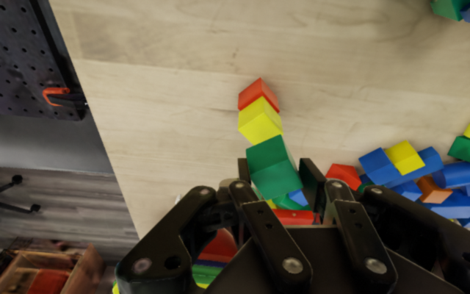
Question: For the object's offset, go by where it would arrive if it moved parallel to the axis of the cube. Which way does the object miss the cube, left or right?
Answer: right
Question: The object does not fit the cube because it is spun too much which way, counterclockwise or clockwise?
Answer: clockwise
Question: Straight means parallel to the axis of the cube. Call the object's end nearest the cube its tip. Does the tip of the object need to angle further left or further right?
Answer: Further right
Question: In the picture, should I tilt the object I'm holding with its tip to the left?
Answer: No
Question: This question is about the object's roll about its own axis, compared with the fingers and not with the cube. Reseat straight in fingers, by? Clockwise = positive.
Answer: +29.4°
